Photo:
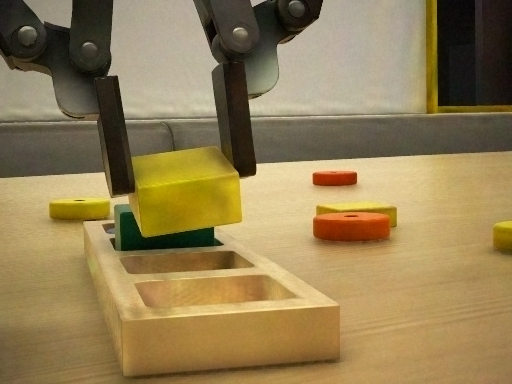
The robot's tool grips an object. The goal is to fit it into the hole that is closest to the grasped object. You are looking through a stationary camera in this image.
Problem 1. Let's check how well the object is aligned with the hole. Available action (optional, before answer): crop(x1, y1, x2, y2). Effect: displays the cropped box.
crop(70, 100, 310, 340)
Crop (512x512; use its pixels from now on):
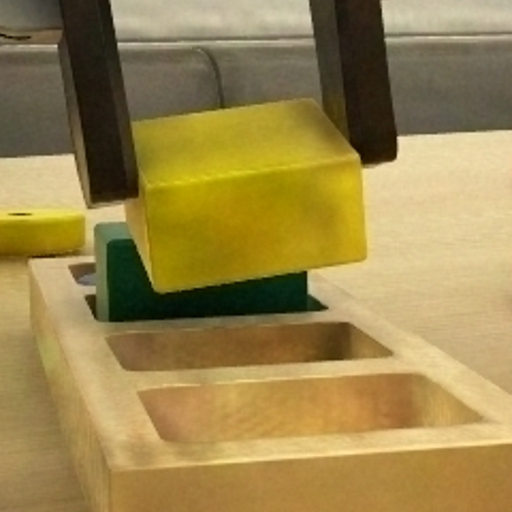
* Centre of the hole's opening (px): (244,344)
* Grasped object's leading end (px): (243,243)
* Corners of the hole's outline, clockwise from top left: (102,333), (347,319), (400,356), (123,373)
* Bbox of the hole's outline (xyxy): [102, 319, 400, 373]
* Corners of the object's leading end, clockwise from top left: (125,224), (322,195), (370,263), (155,297)
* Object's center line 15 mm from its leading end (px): (234,149)
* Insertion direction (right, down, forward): [0.02, 1.00, 0.08]
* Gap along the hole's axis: 15.4 mm
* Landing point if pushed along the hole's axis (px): (246,343)
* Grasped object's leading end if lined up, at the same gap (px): (241,243)
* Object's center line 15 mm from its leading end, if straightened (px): (240,144)

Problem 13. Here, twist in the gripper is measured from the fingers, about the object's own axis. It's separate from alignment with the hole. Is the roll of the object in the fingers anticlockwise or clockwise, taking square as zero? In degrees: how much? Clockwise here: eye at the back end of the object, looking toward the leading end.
Anticlockwise, 1 degree

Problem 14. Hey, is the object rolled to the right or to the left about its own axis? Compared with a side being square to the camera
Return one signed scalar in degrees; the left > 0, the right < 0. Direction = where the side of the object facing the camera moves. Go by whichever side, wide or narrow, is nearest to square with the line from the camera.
-9

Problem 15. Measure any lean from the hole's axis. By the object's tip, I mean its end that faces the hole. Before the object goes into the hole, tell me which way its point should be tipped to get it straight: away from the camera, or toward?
Toward

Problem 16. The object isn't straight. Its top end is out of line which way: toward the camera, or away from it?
toward

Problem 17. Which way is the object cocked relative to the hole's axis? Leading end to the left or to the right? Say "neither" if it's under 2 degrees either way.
Right

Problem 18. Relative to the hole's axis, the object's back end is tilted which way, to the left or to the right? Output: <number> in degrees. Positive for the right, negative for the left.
-4
